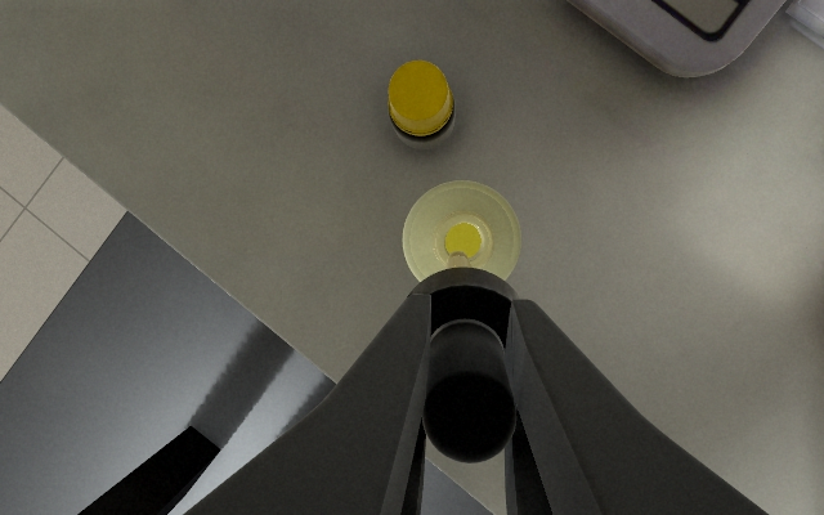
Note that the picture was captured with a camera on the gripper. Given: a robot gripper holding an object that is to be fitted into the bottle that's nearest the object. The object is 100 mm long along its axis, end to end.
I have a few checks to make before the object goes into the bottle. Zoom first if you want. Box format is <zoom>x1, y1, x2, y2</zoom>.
<zoom>410, 200, 540, 330</zoom>
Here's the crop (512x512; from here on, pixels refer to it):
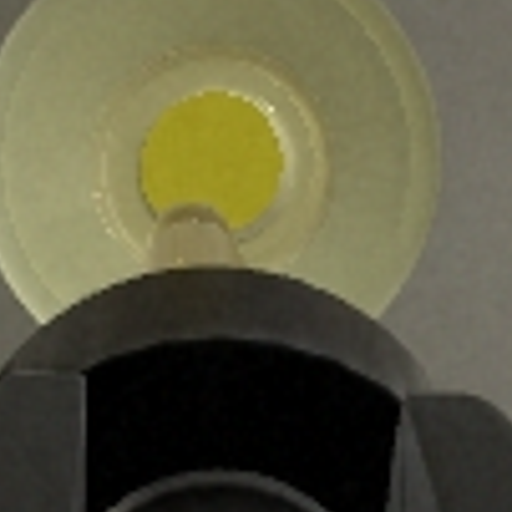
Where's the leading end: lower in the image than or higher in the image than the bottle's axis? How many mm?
lower, 4.5 mm
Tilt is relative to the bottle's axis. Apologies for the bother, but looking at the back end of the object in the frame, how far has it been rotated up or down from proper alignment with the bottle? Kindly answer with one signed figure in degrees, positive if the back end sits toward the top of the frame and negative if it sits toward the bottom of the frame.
-9°
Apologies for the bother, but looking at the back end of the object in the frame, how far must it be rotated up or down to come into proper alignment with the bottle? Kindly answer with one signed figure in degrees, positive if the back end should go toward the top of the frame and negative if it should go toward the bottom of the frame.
+9°
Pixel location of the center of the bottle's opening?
[217, 168]
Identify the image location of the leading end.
[190, 235]
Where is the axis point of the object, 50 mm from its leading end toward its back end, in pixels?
[205, 441]
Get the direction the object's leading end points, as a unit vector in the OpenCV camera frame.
[0.06, -0.20, 0.98]
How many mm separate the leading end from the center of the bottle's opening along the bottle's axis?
Can't tell exactly from nearly end-on: probably 0 to 18 mm. A side view would settle it.
